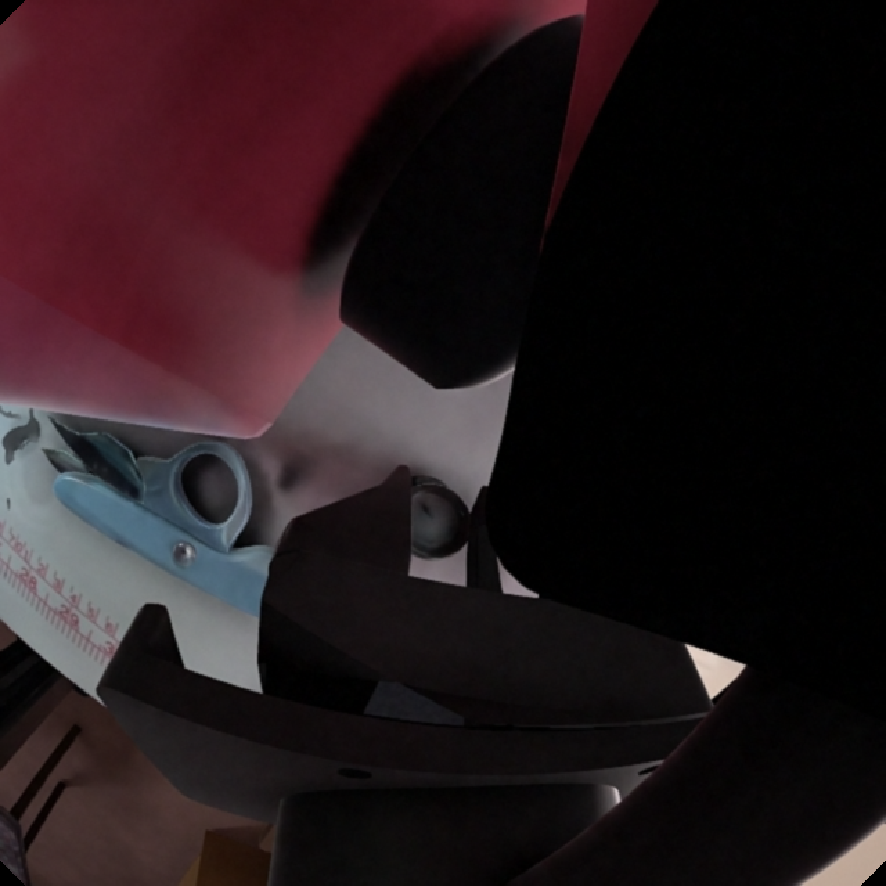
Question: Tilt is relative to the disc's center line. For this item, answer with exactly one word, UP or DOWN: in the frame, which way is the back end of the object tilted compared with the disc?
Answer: UP

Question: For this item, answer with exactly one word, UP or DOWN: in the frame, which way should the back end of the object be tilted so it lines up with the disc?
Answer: DOWN

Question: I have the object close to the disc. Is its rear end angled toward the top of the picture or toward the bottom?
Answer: Top
